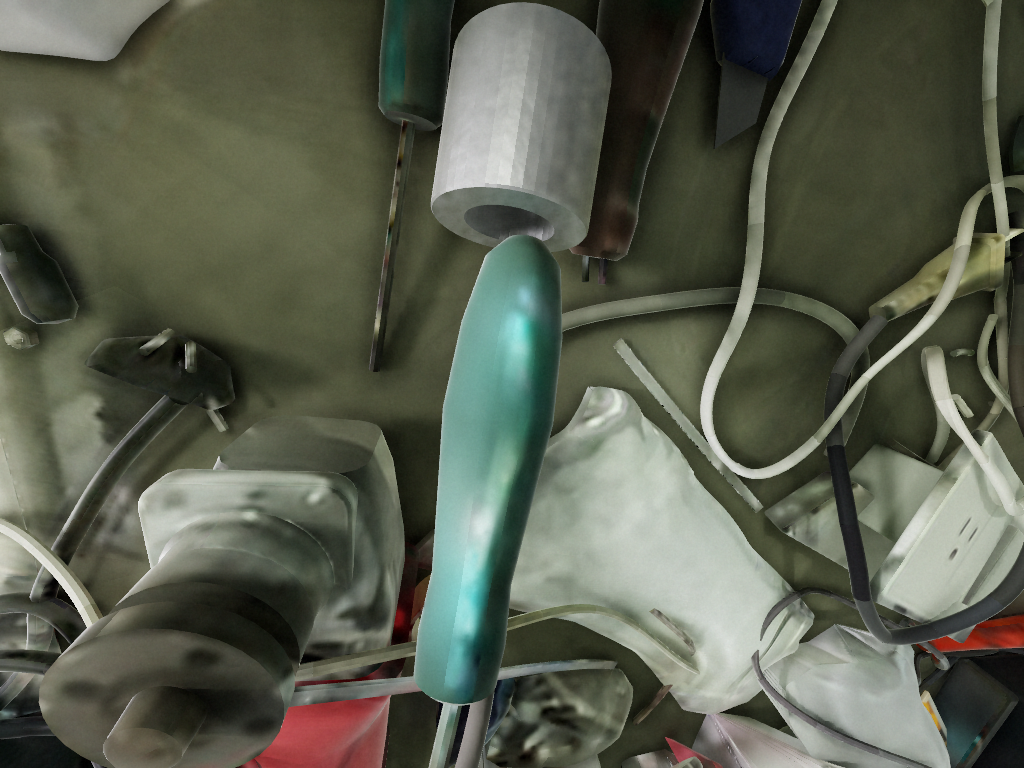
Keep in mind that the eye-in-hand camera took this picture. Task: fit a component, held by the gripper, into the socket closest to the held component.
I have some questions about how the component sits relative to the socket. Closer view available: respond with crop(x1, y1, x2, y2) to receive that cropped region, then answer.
crop(280, 90, 770, 580)
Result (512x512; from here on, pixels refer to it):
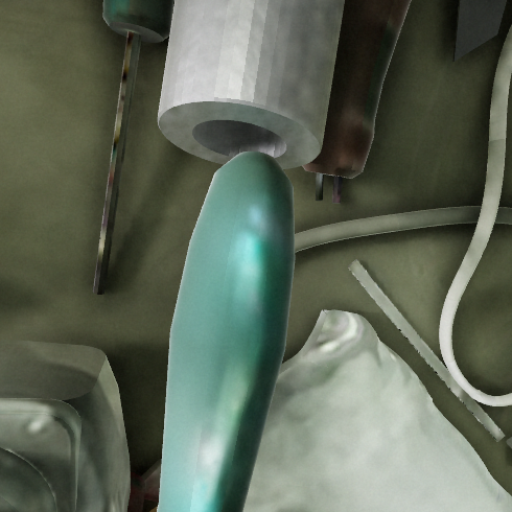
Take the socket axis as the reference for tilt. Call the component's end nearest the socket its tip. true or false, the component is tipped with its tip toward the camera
false
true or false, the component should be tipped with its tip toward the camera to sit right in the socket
true
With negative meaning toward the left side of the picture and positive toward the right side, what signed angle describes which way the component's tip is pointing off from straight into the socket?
+1.9°
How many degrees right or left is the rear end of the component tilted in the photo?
1.9° left.
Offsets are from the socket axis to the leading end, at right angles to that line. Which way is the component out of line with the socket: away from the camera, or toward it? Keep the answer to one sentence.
It is out of line away from the camera.
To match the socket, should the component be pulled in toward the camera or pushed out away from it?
Pulled in
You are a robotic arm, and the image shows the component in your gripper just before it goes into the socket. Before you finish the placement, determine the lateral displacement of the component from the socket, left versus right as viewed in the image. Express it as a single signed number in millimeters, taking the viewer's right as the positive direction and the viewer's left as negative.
+5.8 mm
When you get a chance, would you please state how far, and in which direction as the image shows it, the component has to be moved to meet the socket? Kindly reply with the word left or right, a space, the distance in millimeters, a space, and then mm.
left 5.8 mm
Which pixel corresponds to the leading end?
(259, 159)
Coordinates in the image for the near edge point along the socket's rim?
(241, 121)
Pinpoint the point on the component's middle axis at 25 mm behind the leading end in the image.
(243, 247)
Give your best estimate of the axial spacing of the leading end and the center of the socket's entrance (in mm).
1.4
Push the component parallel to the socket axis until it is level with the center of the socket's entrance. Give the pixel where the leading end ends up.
(260, 154)
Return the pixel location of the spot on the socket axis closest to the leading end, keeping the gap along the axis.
(238, 147)
